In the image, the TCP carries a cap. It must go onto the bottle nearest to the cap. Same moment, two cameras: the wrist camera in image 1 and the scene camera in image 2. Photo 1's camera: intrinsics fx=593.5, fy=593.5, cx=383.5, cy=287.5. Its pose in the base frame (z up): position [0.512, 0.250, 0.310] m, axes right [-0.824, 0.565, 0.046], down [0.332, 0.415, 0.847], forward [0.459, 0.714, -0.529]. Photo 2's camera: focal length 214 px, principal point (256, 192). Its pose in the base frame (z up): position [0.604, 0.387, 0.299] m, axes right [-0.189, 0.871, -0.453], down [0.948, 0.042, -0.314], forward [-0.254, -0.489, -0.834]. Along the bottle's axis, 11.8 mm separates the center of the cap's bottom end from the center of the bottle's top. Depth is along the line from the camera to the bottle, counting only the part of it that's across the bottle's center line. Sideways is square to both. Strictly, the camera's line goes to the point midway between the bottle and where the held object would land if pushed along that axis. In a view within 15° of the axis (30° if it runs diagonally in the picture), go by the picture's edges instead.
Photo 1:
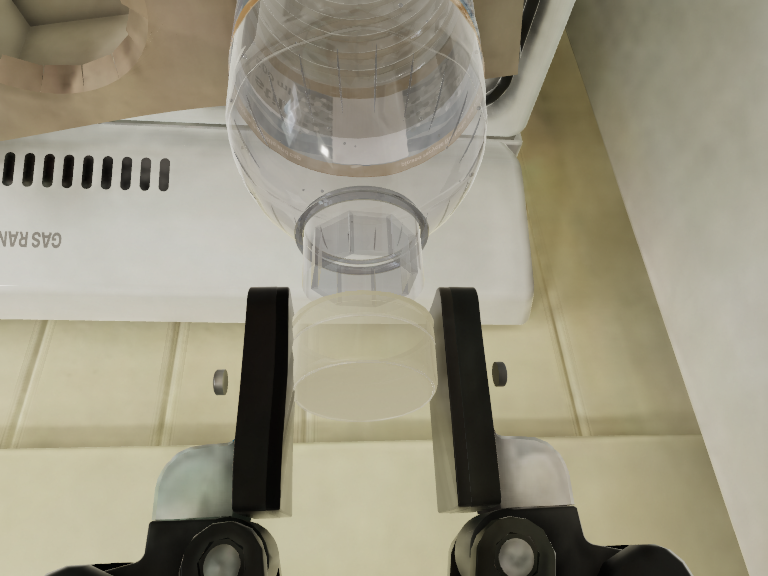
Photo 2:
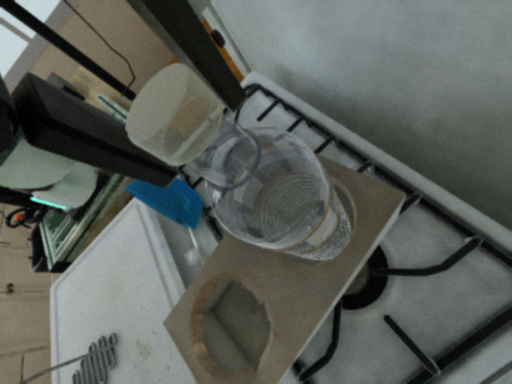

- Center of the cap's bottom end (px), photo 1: (362, 330)
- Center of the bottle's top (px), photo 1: (363, 280)
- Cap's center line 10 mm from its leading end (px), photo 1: (363, 378)
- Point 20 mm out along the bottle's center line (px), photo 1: (366, 371)
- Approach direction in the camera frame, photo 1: [-0.05, -0.85, 0.53]
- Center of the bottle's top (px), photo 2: (213, 145)
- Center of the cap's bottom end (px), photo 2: (189, 128)
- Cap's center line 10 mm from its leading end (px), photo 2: (164, 108)
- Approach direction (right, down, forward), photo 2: [0.45, 0.31, 0.83]
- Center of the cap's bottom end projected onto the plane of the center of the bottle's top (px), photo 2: (211, 145)
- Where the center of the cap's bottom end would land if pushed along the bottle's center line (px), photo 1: (360, 279)
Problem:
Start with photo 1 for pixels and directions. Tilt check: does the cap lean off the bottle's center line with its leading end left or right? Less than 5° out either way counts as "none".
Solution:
none
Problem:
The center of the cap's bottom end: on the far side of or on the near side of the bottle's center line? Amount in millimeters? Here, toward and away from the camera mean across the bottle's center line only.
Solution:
0.7 mm to the near side
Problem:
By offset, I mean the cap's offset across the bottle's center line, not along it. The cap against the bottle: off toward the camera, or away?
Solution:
toward the camera
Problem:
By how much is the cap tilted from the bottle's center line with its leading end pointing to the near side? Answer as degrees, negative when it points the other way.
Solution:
-3
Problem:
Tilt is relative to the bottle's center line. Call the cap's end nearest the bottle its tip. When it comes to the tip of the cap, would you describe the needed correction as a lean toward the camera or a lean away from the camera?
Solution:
Toward
